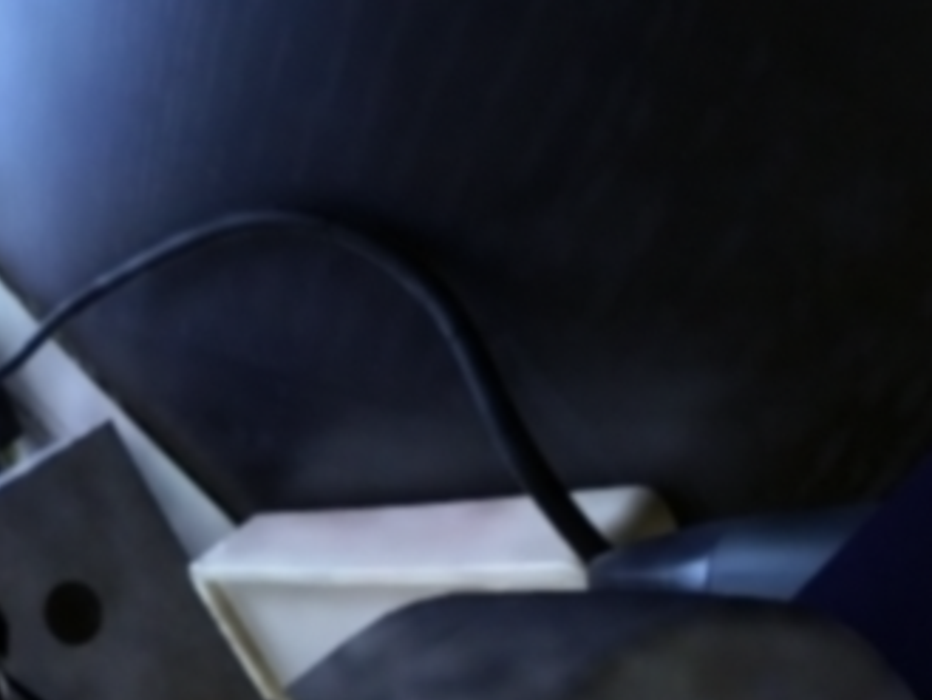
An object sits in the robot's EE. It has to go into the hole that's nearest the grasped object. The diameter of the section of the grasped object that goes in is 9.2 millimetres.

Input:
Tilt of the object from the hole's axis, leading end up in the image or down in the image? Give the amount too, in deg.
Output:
up, 3°
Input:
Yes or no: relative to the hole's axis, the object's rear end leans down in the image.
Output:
yes
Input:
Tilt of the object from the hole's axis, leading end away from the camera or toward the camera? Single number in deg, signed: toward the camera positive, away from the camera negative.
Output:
-15
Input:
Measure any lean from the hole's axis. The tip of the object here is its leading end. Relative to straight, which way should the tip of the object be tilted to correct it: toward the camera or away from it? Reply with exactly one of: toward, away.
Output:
toward
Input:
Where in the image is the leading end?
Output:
[604, 578]
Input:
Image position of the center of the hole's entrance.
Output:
[73, 613]
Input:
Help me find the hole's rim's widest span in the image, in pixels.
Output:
66 px
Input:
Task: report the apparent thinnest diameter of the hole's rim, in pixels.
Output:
58 px
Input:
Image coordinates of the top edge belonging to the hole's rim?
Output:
[71, 580]
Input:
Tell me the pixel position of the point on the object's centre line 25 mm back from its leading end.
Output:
[787, 576]
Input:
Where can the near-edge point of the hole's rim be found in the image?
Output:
[43, 613]
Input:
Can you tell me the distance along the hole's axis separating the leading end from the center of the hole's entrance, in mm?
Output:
144 mm
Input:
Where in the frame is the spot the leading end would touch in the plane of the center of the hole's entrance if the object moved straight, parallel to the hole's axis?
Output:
[72, 610]
